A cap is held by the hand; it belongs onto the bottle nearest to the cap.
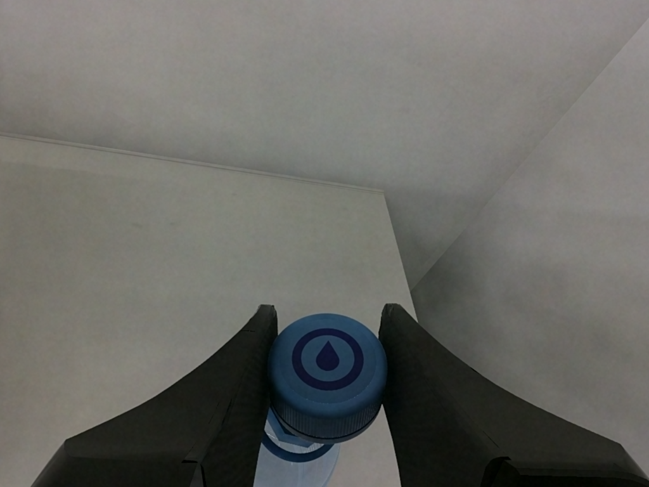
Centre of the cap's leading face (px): x=326, y=385
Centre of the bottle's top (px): x=307, y=398
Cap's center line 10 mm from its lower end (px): x=327, y=364
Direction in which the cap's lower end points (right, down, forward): [-0.02, 0.77, 0.63]
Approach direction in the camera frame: [-0.28, 0.61, 0.74]
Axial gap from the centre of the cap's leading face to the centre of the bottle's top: 22.9 mm
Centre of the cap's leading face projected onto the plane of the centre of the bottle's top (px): x=306, y=408
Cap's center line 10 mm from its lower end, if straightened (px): x=337, y=372
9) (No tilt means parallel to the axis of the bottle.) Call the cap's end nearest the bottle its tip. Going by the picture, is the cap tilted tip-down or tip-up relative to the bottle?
tip-down
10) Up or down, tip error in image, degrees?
Down 11.5°
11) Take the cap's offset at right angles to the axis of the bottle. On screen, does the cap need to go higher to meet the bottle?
Yes
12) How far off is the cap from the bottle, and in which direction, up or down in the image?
3.3 mm down
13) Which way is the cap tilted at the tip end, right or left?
Right
